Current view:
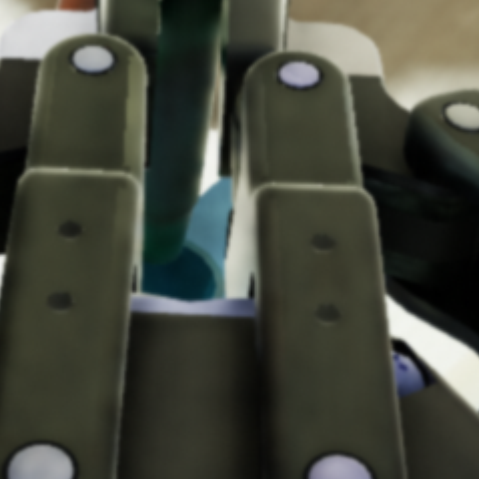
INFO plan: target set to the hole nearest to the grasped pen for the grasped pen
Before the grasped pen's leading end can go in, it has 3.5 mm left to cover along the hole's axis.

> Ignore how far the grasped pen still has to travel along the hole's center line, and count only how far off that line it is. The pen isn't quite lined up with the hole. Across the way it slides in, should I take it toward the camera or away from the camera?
toward
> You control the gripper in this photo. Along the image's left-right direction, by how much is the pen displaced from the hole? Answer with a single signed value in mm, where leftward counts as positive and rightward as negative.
+3.5 mm
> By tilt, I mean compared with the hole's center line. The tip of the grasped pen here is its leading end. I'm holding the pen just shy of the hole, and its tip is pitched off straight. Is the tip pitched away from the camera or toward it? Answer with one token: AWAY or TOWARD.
AWAY
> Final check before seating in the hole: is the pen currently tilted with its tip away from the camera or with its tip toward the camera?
It is tilted with its tip 6° away from the camera.
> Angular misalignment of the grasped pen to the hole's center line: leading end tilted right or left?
Right
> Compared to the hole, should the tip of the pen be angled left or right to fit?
Left.
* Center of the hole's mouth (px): [167, 277]
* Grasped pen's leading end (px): [157, 245]
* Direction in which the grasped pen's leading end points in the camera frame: [-0.12, 0.66, 0.74]
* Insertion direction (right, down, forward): [-0.26, 0.69, 0.67]
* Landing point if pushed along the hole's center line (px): [152, 258]
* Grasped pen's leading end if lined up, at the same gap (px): [172, 264]
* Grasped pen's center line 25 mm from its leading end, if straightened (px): [192, 140]
